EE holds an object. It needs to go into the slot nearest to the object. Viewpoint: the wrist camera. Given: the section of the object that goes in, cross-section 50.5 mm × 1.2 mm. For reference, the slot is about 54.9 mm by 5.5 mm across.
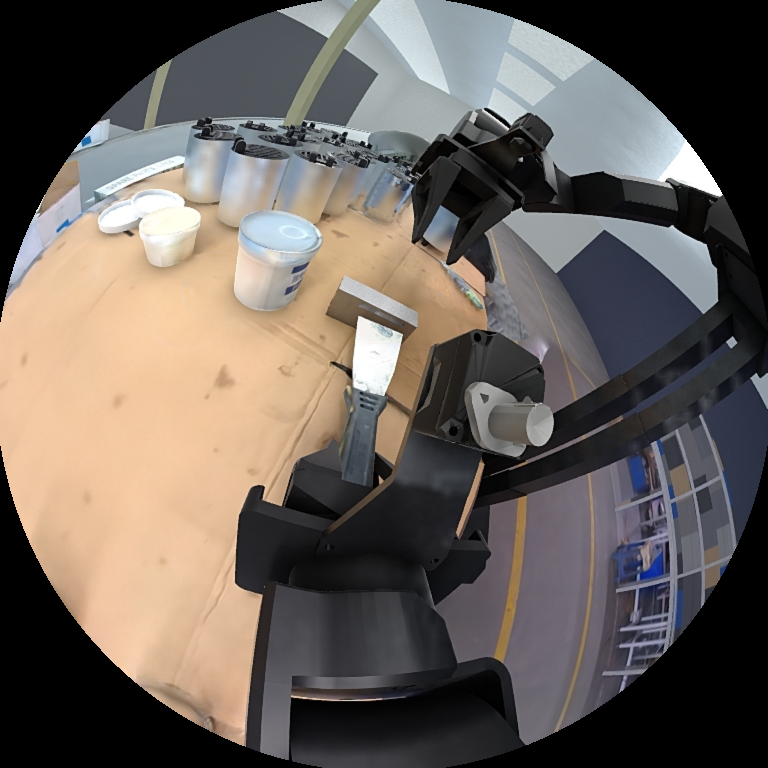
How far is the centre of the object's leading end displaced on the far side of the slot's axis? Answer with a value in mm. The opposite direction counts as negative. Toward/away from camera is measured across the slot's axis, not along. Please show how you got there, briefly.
Leading end at (380, 325), slot at (382, 315)
Gap along the axis ≈ 17.8 mm
Pushed straight in, it lands at (382, 314)
Its miss has a component of 0.4 px towards the camera
Scale that way ≈ 0.71 px/mm
Offset = 0.4 / 0.71 = 0.6 mm
So: -0.6
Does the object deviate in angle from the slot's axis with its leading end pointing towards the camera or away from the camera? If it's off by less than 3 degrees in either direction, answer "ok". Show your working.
Leading end at (380, 325)
50 mm back along its center line: (374, 357)
If it were straight, that would be at (374, 360)
The difference has a component of 3.4 px towards the camera
At about 0.73 px/mm, that's 3.4 / 0.73 = 4.7 mm
Its rear end leans asin(4.7 / 50) = 5° that way, so its leading end points away from the camera
So: away
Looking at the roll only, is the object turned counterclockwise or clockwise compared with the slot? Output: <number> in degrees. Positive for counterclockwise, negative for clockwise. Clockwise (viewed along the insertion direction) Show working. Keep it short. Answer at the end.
Across its leading end, its midline runs from (358, 316) to (402, 334)
Matched to the slot, that would run from (359, 314) to (401, 336)
So it's rolled about 6° counterclockwise
So: 6
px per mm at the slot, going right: 0.9
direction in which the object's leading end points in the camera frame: [0.11, -0.74, 0.67]
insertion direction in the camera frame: [0.11, -0.80, 0.59]
